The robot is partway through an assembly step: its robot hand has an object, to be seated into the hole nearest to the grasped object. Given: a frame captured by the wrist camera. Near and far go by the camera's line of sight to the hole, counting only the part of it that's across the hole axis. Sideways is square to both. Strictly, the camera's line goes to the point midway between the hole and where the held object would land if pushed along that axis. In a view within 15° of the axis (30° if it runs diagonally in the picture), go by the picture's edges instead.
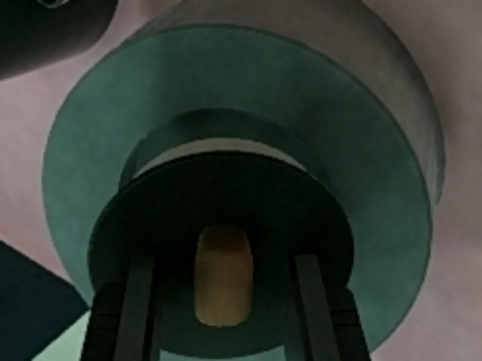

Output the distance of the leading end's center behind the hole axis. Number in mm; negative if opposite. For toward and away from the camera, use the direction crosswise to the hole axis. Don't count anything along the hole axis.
-8.9

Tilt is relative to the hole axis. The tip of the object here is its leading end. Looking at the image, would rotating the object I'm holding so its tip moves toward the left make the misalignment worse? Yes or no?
Yes

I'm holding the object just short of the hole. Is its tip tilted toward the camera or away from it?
Toward the camera.

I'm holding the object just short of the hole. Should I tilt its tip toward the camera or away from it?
Away from the camera.

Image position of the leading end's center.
(221, 223)

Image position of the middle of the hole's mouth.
(227, 216)

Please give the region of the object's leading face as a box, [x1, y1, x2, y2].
[116, 136, 325, 301]

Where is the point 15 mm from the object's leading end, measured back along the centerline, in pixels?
(222, 267)

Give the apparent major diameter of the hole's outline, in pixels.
233 px

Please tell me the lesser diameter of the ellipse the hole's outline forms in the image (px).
200 px

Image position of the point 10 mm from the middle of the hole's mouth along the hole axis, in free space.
(217, 236)

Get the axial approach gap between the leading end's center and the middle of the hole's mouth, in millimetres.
17.3 mm

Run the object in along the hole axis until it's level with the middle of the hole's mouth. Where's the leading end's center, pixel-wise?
(239, 189)

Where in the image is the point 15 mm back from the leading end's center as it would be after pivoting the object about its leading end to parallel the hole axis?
(203, 257)
